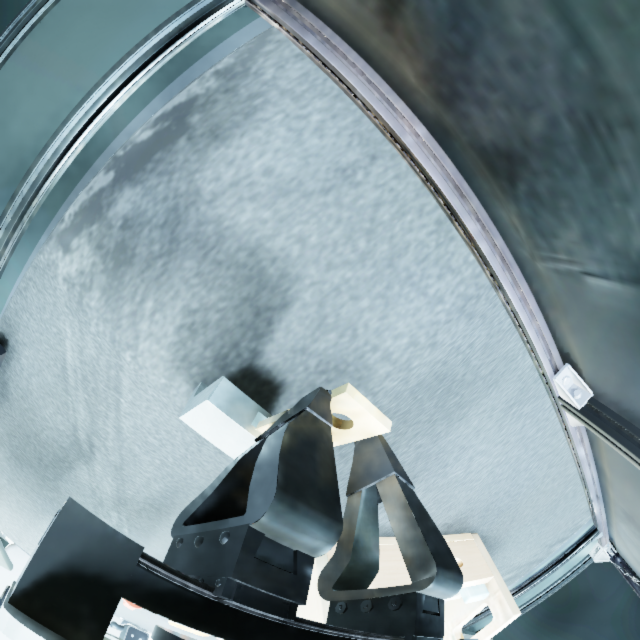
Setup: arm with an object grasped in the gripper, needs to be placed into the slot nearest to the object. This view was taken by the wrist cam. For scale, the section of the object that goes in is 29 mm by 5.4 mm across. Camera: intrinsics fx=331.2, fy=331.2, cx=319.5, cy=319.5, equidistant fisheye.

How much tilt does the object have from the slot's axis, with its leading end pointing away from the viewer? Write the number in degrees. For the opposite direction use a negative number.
0
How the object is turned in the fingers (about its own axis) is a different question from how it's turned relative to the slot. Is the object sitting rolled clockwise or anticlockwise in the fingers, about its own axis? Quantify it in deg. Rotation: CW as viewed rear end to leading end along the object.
1 degree anticlockwise
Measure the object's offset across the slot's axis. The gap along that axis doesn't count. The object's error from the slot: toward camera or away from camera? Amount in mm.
Toward camera, 1.8 mm.
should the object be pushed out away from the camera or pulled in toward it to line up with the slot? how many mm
pushed out away from the camera, 1.8 mm
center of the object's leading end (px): (276, 439)
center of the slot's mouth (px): (276, 434)
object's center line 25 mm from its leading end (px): (303, 431)
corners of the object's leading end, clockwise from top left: (259, 421), (296, 448), (292, 456), (255, 429)
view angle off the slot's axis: 35 degrees
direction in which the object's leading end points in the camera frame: [-0.65, 0.43, 0.63]
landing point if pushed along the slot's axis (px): (275, 439)
